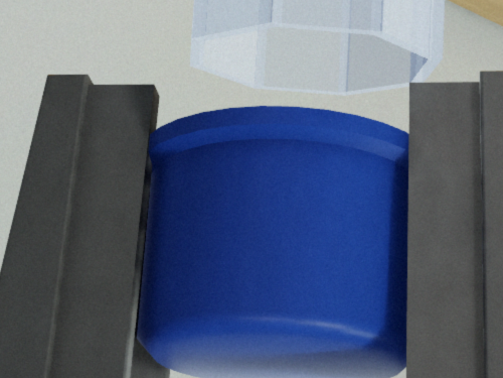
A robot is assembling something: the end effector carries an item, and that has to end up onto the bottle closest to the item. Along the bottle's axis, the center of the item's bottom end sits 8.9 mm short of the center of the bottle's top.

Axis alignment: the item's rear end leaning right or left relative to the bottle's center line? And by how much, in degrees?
right, 1 degree
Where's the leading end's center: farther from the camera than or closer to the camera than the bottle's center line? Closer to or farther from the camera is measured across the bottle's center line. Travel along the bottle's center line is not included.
farther
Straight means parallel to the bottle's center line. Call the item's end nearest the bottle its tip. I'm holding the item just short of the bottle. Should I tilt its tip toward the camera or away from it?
Toward the camera.
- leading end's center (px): (287, 165)
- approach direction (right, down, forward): [0.06, -0.98, 0.20]
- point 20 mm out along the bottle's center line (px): (300, 249)
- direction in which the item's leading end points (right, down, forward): [0.04, -0.93, 0.36]
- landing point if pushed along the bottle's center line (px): (292, 90)
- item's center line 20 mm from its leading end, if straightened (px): (277, 340)
